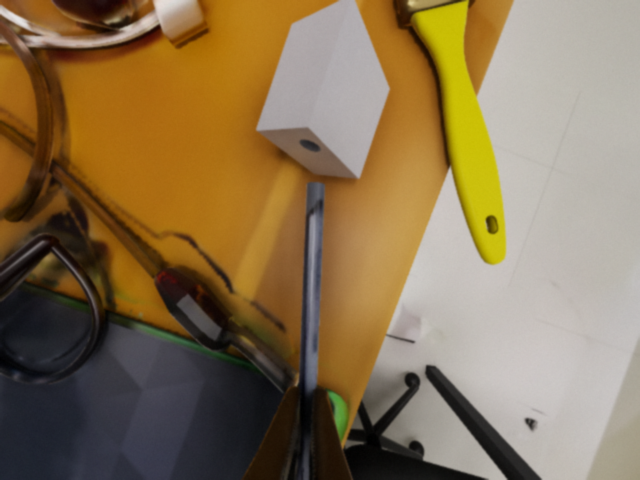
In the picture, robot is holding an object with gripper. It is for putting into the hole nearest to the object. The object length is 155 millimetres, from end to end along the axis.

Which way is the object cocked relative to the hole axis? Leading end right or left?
Left
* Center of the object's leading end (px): x=315, y=184
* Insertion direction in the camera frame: [0.32, -0.95, 0.00]
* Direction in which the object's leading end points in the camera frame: [0.04, -1.00, -0.02]
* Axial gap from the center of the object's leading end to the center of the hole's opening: 13.1 mm
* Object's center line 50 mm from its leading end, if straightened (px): x=273, y=308
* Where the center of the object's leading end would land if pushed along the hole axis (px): x=326, y=151
